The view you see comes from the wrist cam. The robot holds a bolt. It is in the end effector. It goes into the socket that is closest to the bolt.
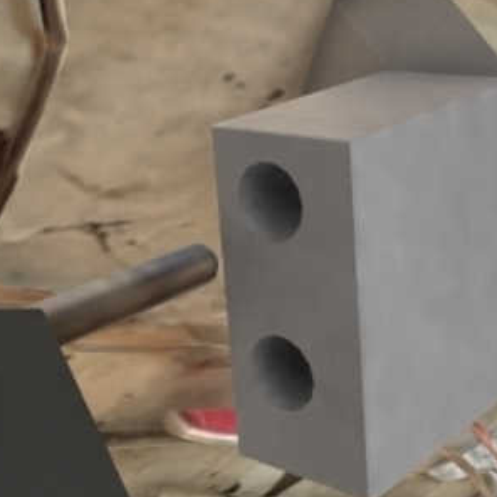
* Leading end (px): (205, 262)
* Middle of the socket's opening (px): (269, 202)
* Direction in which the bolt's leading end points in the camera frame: [0.59, -0.17, 0.79]
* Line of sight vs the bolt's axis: 41°
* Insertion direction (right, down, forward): [0.66, -0.23, 0.72]
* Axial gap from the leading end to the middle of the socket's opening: 0.76 cm
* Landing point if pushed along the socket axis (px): (244, 245)
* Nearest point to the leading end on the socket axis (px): (230, 218)
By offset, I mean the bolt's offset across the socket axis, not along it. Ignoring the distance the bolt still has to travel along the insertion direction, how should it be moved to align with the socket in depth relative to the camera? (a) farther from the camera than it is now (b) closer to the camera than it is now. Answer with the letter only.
b
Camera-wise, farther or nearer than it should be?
Farther
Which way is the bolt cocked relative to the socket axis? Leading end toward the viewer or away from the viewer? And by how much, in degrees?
6° away
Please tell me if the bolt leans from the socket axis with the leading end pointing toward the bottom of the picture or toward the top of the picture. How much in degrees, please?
1° down
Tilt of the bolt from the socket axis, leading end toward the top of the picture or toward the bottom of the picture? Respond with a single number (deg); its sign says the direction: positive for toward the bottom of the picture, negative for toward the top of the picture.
1
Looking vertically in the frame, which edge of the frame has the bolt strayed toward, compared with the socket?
The bottom edge
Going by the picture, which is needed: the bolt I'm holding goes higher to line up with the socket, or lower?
higher
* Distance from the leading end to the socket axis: 0.82 cm
